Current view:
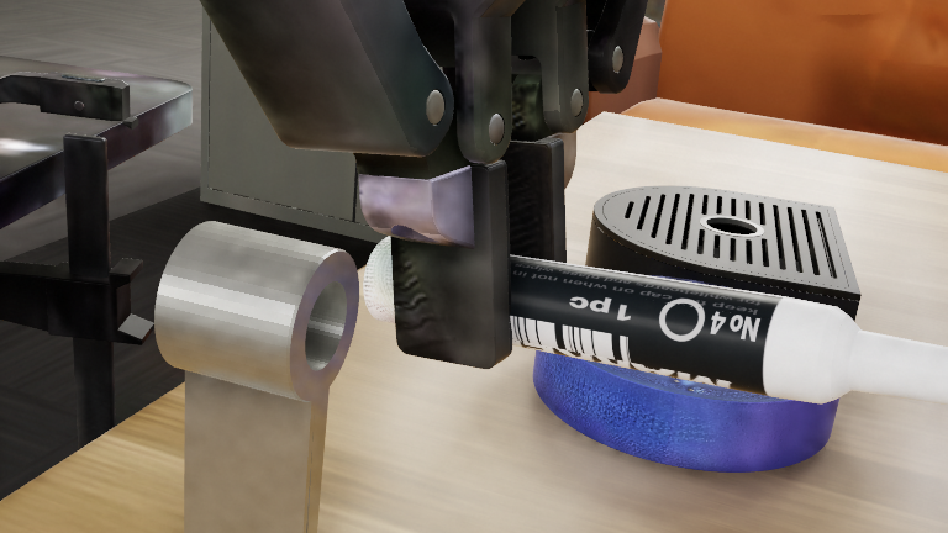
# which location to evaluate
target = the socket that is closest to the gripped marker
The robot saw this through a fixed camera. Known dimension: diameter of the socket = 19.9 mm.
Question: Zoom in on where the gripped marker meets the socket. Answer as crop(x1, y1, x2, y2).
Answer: crop(260, 20, 710, 470)
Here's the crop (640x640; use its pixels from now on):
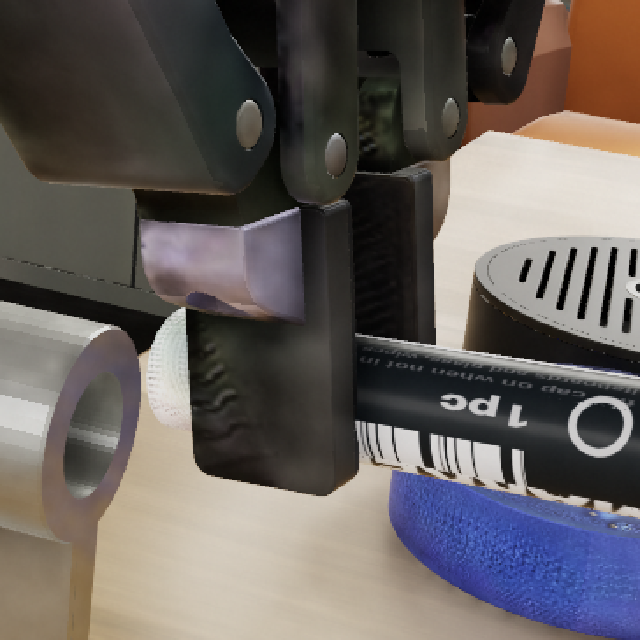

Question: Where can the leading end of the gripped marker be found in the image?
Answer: (182, 367)

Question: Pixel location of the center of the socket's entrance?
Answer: (94, 435)

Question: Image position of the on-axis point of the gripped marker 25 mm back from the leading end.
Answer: (331, 393)

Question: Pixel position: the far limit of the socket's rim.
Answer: (118, 439)

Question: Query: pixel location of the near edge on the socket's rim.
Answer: (67, 430)

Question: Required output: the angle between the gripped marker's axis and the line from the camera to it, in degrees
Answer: 55 degrees

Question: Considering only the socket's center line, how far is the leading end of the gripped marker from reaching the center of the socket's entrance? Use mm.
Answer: 14.6 mm

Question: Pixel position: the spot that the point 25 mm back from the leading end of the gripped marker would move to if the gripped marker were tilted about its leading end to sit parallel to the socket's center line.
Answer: (345, 404)

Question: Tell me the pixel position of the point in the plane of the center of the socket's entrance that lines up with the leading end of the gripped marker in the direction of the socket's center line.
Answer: (92, 347)

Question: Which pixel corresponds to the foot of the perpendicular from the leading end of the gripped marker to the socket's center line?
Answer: (181, 456)

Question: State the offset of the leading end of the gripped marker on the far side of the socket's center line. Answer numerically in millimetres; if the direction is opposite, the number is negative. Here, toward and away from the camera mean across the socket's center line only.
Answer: -8.5

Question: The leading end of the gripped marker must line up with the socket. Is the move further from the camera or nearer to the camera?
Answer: Further

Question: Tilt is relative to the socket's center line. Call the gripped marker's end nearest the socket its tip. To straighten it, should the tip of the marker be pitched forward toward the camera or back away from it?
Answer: The tip should be pitched forward toward the camera.

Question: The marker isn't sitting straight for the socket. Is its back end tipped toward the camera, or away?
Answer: Toward

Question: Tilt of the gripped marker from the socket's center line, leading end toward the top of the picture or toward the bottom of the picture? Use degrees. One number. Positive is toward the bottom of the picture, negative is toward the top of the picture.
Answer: 2
